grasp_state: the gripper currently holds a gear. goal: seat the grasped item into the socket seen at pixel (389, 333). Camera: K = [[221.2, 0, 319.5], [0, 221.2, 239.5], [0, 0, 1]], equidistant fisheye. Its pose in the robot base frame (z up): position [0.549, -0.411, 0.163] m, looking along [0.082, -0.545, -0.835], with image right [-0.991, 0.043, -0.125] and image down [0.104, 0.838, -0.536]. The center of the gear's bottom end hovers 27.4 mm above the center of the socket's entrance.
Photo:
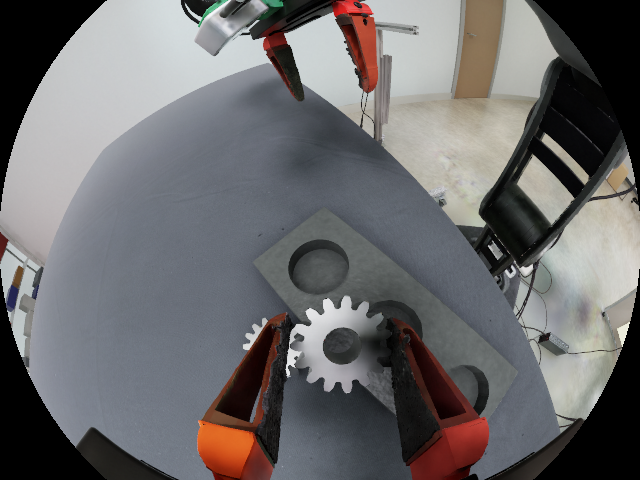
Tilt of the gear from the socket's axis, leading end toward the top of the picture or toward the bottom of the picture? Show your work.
Leading end at (338, 338)
20 mm back along its center line: (341, 344)
If it were straight, that would be at (336, 333)
The difference has a component of 11.1 px toward the bottom of the picture
At about 2.25 px/mm, that's 11.1 / 2.25 = 4.9 mm
Its rear end leans asin(4.9 / 20) = 14° that way, so its leading end points toward the top of the picture
=> Up

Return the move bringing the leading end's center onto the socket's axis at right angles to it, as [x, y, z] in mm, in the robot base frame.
[-31.8, -3.4, 0.0]

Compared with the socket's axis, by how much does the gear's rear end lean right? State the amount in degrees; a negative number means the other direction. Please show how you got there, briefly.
Leading end at (338, 338)
20 mm back along its center line: (341, 344)
If it were straight, that would be at (336, 333)
The difference has a component of 4.8 px right
At about 2.34 px/mm, that's 4.8 / 2.34 = 2.1 mm
Its rear end leans asin(2.1 / 20) = 6° that way, so its leading end points left
=> 6

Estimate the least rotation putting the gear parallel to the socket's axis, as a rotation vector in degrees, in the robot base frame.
[15, 5, 0]

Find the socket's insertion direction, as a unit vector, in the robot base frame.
[0.00, 0.00, -1.00]

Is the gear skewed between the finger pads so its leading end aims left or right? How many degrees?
0 deg

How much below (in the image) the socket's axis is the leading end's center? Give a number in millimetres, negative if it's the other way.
4.8

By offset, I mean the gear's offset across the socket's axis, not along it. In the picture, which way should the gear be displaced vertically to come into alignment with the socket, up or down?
Up
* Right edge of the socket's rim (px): (422, 328)
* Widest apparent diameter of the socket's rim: 68 px
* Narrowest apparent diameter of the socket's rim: 66 px
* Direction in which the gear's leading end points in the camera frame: [0.02, 0.32, 0.95]
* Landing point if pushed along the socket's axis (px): (340, 343)
